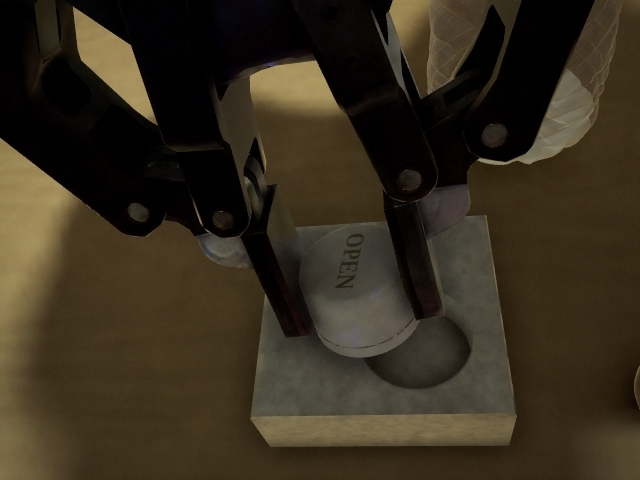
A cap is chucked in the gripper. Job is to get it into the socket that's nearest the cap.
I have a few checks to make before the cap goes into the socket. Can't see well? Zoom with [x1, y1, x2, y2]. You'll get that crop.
[190, 160, 510, 480]
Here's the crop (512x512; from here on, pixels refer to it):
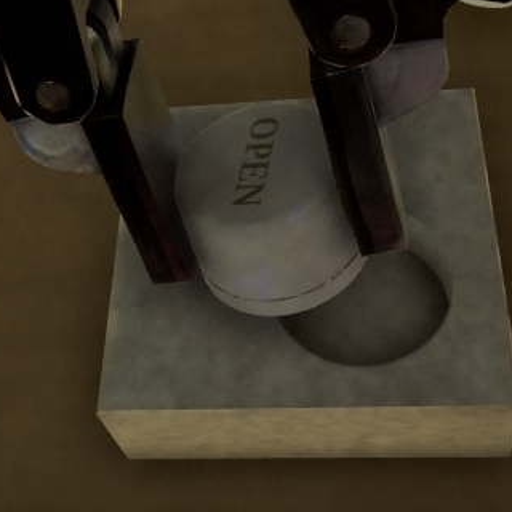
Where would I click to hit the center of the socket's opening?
(359, 280)
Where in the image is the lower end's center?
(285, 244)
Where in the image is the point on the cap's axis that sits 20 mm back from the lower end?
(257, 166)
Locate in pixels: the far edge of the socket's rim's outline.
(347, 203)
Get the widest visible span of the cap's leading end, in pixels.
175 px
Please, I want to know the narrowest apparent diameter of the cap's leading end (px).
129 px
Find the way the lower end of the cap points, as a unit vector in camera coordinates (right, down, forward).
[0.28, 0.72, 0.63]
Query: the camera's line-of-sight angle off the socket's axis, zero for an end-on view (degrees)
27 deg
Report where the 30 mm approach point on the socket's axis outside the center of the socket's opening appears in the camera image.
(352, 187)
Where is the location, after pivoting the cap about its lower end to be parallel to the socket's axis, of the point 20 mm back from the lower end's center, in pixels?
(273, 182)
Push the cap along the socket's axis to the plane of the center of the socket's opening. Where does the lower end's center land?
(287, 255)
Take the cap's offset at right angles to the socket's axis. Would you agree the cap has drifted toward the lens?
No
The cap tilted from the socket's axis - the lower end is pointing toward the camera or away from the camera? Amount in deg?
Toward, 12 deg
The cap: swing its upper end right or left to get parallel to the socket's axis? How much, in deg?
Right, 7 deg
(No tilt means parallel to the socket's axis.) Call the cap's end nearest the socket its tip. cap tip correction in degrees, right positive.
-7
